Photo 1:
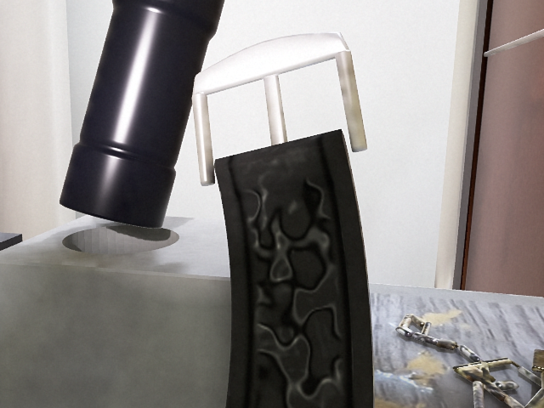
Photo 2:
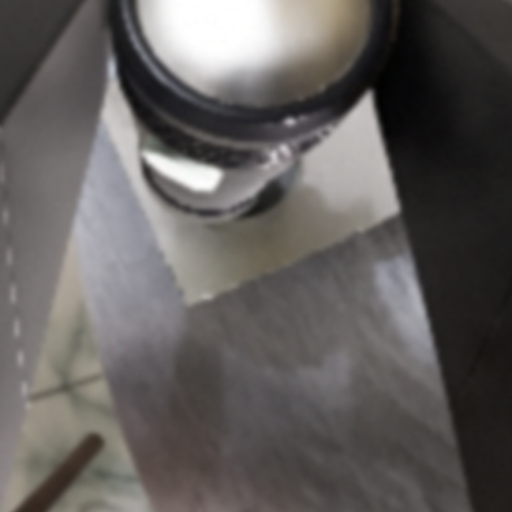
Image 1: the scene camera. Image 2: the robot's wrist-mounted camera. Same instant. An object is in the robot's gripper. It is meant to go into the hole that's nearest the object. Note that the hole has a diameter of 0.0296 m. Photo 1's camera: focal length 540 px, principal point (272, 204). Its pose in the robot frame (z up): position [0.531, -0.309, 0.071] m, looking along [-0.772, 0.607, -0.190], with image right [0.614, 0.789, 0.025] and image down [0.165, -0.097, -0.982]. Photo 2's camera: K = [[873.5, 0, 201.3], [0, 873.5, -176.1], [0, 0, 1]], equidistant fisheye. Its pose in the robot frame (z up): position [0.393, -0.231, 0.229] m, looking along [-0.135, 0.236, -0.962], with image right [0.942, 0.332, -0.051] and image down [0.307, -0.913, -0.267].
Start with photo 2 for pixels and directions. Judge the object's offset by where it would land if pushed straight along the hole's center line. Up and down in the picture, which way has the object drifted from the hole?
Up
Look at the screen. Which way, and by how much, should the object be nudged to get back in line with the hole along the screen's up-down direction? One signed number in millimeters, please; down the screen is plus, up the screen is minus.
+2.2 mm
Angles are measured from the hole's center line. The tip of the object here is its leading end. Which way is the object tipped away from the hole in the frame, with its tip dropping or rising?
dropping
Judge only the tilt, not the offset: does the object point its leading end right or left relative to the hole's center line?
left
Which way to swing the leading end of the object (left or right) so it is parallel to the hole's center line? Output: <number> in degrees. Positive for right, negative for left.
5.5
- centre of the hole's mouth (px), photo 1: (122, 238)
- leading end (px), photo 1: (111, 216)
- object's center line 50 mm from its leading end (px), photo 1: (159, 38)
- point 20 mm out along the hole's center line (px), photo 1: (120, 162)
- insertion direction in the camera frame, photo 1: [-0.03, 0.98, 0.19]
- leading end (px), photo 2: (205, 160)
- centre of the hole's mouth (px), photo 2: (235, 168)
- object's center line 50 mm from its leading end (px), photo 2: (221, 108)
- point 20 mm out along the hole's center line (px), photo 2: (234, 180)
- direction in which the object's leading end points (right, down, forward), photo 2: [-0.05, 0.53, 0.85]
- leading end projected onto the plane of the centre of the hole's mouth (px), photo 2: (206, 158)
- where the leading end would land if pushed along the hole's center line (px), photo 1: (112, 232)
